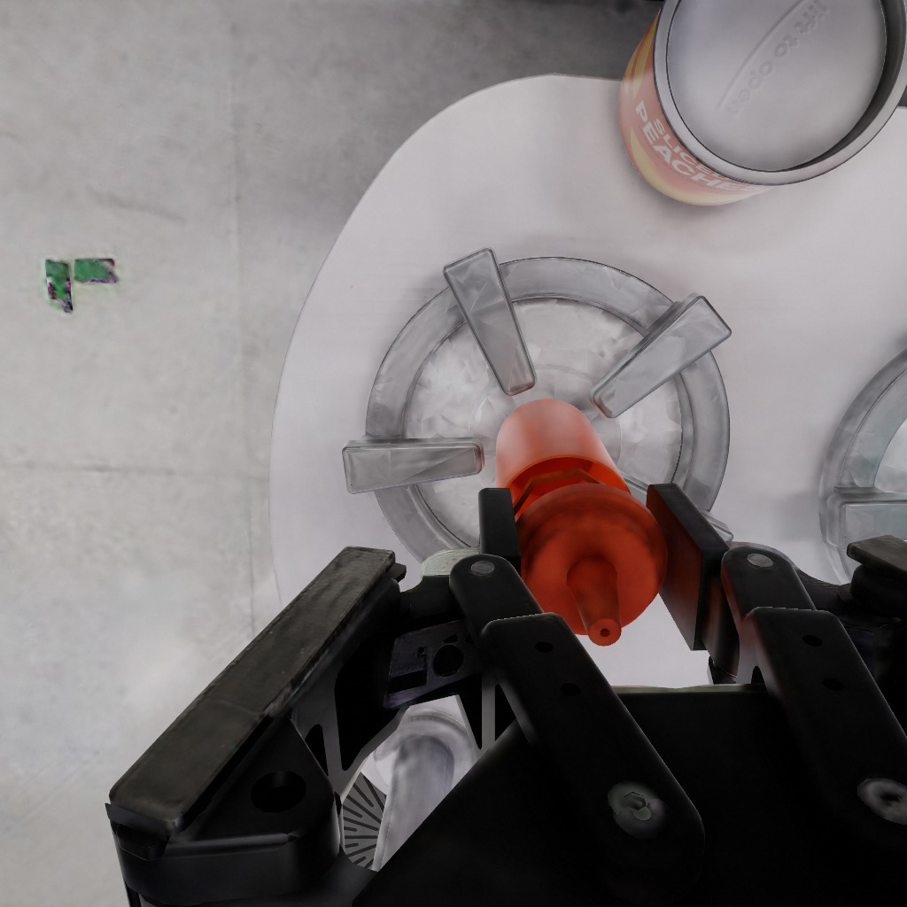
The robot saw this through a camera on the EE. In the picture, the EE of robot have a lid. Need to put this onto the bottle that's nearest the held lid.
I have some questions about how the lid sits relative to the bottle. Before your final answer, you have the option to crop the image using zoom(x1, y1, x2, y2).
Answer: zoom(450, 400, 720, 670)
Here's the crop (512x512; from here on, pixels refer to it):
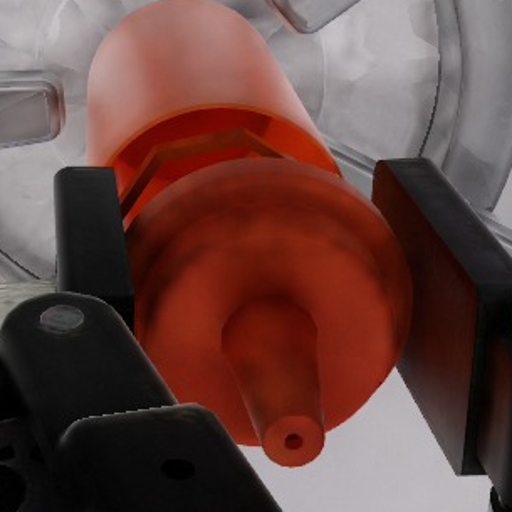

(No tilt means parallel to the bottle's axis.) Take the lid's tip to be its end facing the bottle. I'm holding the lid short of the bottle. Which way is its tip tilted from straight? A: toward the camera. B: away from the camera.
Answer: A

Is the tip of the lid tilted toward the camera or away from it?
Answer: toward

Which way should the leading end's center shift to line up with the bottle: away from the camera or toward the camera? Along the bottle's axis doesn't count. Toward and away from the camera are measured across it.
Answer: Toward

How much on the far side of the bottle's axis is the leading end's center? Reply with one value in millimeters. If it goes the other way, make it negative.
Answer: +2.5

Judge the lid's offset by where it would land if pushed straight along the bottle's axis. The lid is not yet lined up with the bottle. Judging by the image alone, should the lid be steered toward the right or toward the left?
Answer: Toward the left
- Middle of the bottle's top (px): (222, 245)
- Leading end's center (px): (253, 292)
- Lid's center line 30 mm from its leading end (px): (303, 430)
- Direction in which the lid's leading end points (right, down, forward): [0.01, -0.32, 0.95]
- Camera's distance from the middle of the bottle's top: 17.4 cm
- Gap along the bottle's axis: 11.5 mm
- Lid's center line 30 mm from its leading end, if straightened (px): (293, 407)
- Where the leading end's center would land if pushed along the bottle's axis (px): (242, 258)
